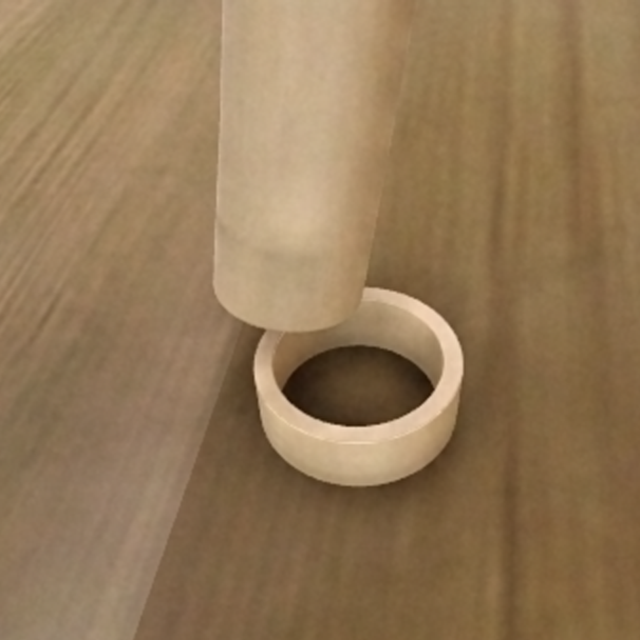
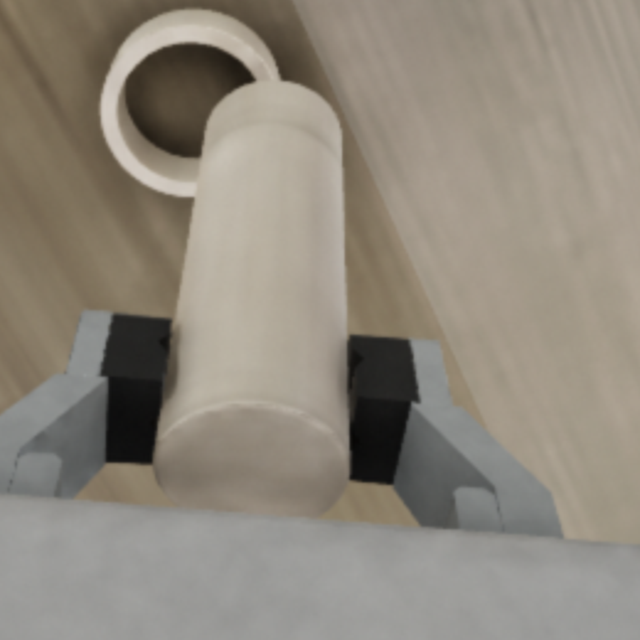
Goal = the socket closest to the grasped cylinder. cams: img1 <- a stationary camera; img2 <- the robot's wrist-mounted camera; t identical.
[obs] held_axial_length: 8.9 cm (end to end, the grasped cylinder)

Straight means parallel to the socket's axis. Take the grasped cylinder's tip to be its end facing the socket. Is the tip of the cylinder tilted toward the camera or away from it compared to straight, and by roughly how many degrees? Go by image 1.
Toward the camera, 9°
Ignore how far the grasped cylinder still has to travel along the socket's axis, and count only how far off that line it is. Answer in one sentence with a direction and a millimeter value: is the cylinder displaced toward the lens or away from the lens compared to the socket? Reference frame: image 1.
It is displaced 13.1 mm away from the lens.
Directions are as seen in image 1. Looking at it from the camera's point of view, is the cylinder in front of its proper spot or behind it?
behind
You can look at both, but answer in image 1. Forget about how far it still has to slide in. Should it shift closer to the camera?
Yes
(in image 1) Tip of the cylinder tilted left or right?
Left
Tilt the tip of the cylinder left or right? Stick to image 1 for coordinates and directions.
Right
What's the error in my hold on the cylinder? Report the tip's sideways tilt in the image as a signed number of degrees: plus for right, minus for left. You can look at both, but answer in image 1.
-9°
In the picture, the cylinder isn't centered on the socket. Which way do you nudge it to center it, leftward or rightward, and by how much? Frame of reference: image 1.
Rightward, 12.8 mm
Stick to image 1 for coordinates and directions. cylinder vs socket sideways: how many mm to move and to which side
12.8 mm, right
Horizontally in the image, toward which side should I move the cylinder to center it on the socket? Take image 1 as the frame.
The right.
